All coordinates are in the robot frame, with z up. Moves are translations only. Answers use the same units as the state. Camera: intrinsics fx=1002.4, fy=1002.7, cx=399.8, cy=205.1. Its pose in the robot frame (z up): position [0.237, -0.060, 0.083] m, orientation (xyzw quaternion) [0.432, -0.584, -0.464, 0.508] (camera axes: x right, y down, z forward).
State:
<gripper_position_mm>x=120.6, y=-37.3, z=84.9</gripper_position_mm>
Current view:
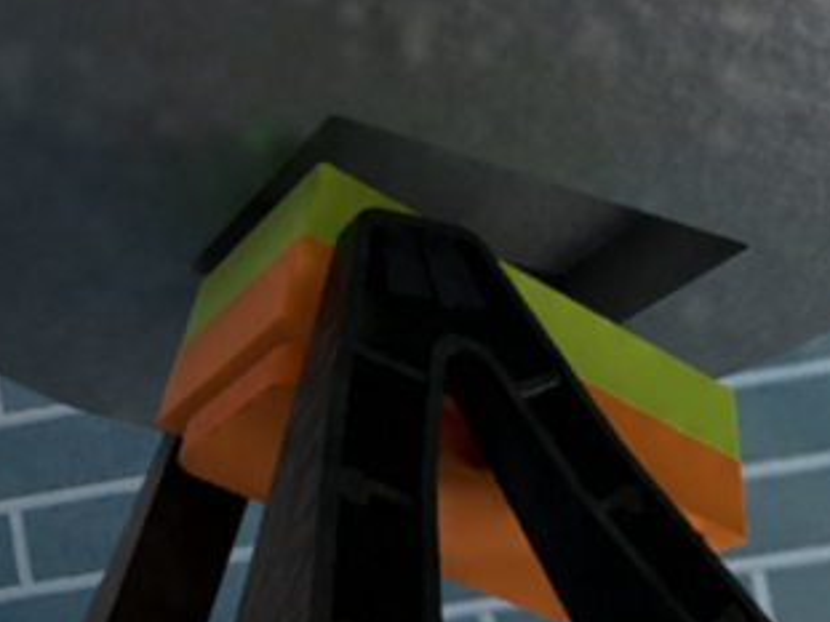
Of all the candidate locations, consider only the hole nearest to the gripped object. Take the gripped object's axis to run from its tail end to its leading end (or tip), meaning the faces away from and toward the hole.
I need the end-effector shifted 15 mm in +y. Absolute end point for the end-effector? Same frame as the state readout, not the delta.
x=120.6, y=-22.3, z=84.9
